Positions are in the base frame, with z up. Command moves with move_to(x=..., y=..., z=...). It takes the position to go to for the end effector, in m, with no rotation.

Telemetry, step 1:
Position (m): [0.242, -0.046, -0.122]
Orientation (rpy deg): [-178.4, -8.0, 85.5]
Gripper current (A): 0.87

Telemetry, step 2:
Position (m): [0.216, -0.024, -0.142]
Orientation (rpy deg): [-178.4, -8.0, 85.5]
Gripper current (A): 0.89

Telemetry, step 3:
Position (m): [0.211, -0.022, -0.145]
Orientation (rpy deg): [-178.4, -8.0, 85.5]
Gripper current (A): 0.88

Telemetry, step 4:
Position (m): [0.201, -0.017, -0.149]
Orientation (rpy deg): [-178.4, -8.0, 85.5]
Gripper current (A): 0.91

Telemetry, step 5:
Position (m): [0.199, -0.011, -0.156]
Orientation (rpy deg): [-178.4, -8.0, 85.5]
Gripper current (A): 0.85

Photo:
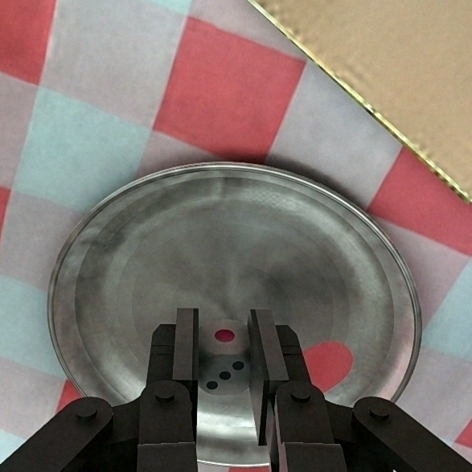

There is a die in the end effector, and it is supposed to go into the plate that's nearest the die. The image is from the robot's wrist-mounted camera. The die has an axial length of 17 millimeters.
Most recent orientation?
[-178.4, -8.0, 85.5]

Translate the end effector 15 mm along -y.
move_to(x=0.199, y=-0.026, z=-0.156)

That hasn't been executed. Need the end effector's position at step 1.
[0.242, -0.046, -0.122]

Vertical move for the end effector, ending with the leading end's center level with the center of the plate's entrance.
move_to(x=0.199, y=-0.011, z=-0.177)
